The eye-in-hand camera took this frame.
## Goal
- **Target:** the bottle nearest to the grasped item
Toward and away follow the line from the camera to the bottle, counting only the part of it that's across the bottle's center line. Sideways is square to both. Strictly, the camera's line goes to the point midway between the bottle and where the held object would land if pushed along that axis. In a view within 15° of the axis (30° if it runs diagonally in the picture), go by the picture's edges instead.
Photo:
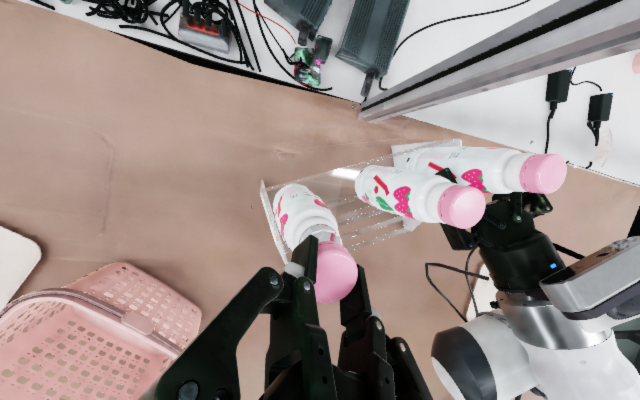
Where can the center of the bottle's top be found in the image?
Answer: (322, 249)

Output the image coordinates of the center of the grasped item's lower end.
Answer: (324, 266)

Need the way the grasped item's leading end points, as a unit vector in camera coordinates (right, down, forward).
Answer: [-0.23, -0.22, 0.95]

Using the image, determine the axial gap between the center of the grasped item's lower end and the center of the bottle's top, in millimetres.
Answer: 18 mm

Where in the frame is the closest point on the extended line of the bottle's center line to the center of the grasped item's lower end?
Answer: (328, 259)

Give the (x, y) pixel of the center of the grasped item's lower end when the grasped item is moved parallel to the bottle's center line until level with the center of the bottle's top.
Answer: (319, 256)

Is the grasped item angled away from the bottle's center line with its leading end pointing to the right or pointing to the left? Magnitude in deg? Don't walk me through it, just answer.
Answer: Right, 1.4 degrees

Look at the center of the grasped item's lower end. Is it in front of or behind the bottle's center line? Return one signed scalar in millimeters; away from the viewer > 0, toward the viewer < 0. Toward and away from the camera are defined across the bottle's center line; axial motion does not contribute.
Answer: +3

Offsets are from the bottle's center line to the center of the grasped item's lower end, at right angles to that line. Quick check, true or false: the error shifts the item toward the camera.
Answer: False
